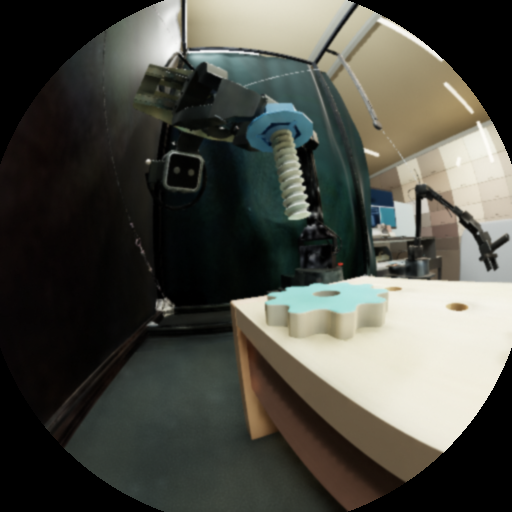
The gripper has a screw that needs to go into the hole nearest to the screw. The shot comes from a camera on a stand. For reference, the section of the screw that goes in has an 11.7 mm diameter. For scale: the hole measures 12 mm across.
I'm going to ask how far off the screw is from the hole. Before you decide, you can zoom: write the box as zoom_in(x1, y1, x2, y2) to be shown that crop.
zoom_in(230, 80, 480, 330)
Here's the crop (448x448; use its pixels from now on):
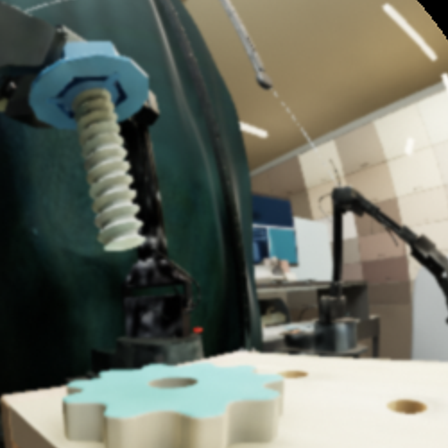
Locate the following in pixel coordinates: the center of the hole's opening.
(172, 382)
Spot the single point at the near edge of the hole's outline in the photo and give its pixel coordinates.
(174, 388)
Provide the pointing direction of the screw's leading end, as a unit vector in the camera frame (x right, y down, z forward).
[0.13, 0.99, -0.05]
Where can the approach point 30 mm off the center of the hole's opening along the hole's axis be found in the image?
(164, 253)
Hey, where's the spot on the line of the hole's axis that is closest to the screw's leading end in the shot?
(162, 241)
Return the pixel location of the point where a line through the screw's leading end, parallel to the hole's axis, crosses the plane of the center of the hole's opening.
(135, 382)
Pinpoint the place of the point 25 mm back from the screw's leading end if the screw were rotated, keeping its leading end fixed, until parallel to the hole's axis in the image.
(112, 154)
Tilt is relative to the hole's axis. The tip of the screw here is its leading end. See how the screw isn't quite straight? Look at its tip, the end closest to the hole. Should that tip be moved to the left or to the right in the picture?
Left
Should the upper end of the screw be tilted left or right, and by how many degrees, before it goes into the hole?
Right, 4 degrees
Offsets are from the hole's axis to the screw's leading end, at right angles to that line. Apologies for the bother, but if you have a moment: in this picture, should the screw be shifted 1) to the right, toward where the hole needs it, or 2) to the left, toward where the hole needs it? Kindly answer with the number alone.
1
